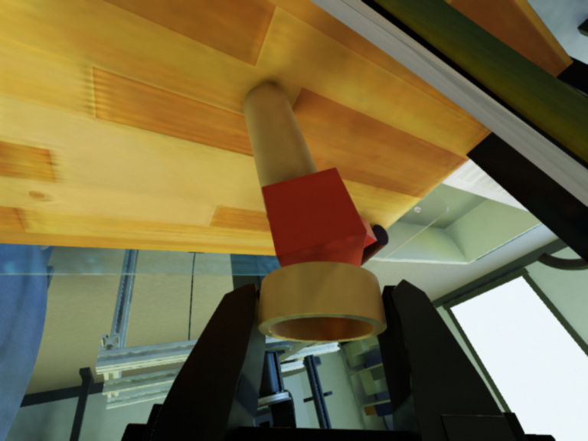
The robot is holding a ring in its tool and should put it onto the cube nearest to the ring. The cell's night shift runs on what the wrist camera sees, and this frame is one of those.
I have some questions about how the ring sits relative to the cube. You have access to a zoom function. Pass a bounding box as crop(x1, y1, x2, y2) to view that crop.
crop(220, 190, 420, 390)
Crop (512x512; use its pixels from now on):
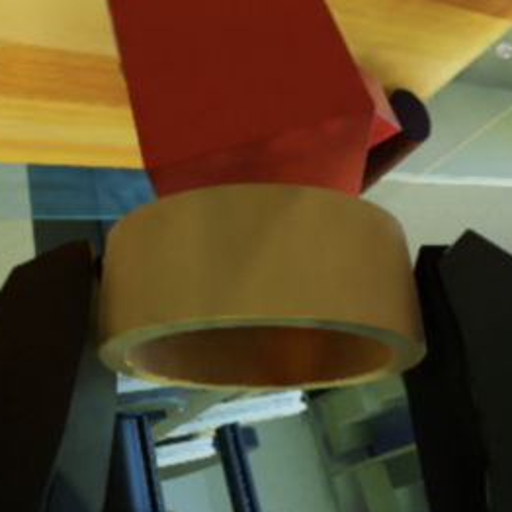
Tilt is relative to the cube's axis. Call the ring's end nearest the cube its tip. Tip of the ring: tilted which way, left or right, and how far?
14° to the right
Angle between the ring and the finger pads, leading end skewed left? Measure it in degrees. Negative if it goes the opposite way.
0
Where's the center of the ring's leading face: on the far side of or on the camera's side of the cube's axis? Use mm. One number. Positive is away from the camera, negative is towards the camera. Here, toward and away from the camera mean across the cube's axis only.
4.8
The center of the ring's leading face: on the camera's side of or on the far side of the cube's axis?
far side
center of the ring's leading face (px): (253, 247)
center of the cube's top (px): (266, 190)
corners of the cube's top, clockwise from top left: (142, 171), (380, 105), (359, 204), (178, 255)
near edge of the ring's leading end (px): (230, 183)
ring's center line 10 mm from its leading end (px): (256, 322)
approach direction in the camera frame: [-0.23, -0.79, 0.57]
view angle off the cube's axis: 66°
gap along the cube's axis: 5.5 mm
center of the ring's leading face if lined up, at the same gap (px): (278, 226)
